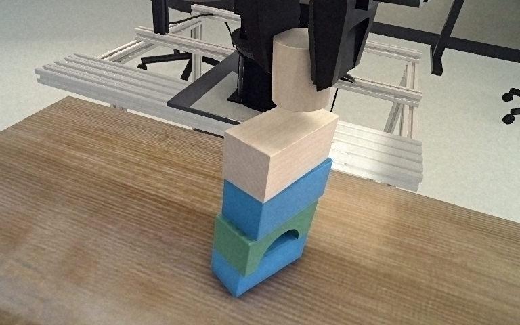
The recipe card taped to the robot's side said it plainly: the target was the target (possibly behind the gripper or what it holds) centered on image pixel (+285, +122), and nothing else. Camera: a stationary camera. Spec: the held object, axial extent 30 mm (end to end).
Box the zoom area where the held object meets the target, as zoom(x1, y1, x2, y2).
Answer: zoom(160, 0, 400, 240)
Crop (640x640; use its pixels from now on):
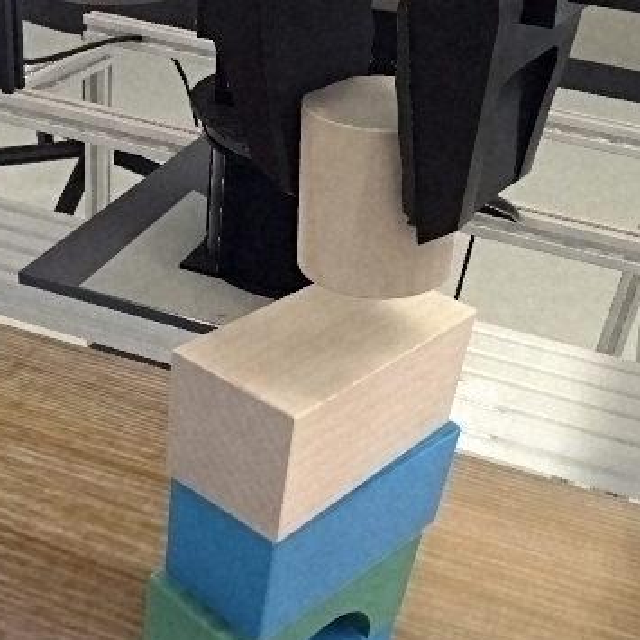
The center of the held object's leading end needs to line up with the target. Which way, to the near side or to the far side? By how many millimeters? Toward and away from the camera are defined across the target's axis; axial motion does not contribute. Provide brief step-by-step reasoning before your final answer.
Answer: Lower end at x=374, y=263, target at x=334, y=327
Gap along the axis ≈ 14.8 mm
Pushed straight on, it lands at x=361, y=332
Its miss has a component of 0.4 px to the near side
Scale that way ≈ 2.53 px/mm
Offset = 0.4 / 2.53 = 0.2 mm
=> 0.2 mm to the far side
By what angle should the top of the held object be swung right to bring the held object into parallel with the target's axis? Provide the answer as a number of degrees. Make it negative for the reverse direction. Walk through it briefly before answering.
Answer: Lower end at x=374, y=263
30 mm back along its center line: x=386, y=100
If it were straight, that would be at x=403, y=101
The difference has a component of 16.8 px left
At about 5.96 px/mm, that's 16.8 / 5.96 = 2.8 mm
Its top leans asin(2.8 / 30) = 5° that way, so its lower end points right
=> 5
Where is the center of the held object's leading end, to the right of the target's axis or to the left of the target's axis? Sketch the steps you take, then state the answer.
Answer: Lower end at x=374, y=263, target at x=334, y=327
Gap along the axis ≈ 14.8 mm
Pushed straight on, it lands at x=361, y=332
Its miss has a component of 27.3 px right
Scale that way ≈ 5.13 px/mm
Offset = 27.3 / 5.13 = 5.3 mm
=> Right
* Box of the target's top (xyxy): [170, 257, 479, 419]
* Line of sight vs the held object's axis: 64 degrees
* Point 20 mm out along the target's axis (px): x=350, y=232
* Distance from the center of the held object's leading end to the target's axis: 5.3 mm
